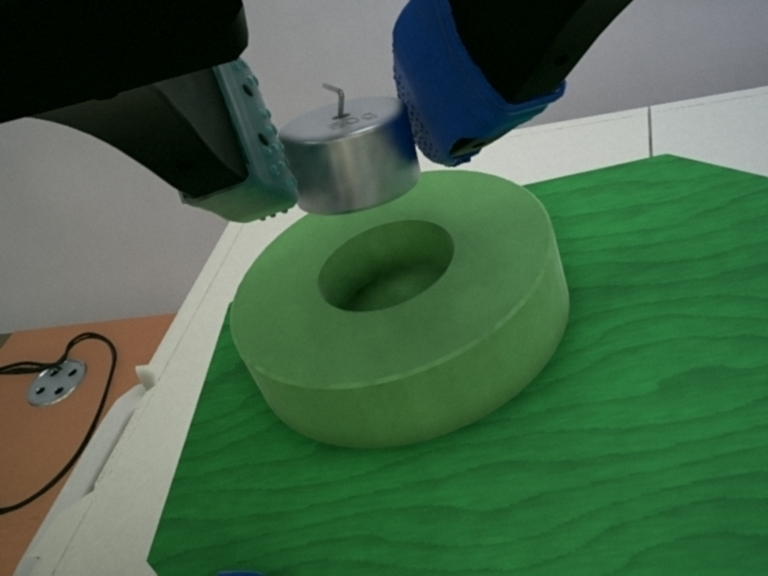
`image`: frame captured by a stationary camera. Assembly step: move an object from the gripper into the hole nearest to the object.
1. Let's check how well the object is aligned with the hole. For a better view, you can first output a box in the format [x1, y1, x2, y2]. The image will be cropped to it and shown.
[130, 0, 530, 400]
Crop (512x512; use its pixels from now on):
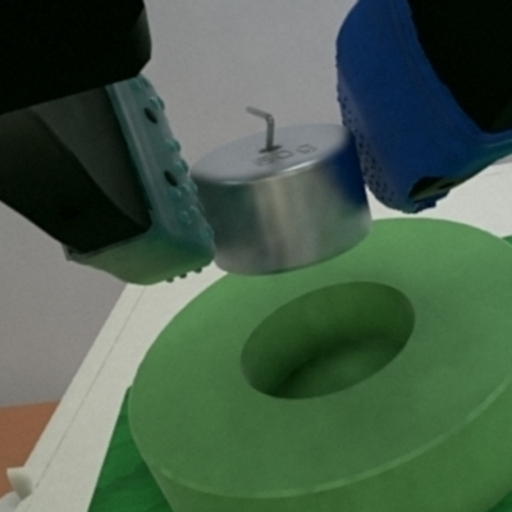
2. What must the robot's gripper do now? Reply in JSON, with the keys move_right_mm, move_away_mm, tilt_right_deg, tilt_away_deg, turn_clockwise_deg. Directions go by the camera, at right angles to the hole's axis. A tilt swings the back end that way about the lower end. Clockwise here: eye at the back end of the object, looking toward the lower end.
{"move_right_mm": -0.6, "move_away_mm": -1.5, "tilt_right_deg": -7, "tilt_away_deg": -10, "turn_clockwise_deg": 0}
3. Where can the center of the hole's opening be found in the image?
[326, 337]
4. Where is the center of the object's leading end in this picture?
[293, 243]
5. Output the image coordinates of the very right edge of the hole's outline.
[411, 303]
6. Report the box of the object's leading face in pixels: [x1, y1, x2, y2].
[214, 212, 373, 278]
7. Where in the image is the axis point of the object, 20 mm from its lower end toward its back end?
[261, 114]
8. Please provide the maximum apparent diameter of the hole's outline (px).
184 px
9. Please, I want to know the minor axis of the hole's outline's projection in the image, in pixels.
103 px
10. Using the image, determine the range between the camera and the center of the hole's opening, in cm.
17.5 cm
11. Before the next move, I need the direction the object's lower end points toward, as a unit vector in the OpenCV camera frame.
[0.22, 0.87, 0.43]
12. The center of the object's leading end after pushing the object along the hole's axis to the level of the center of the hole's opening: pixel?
[327, 330]
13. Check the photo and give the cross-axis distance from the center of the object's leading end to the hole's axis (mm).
2 mm
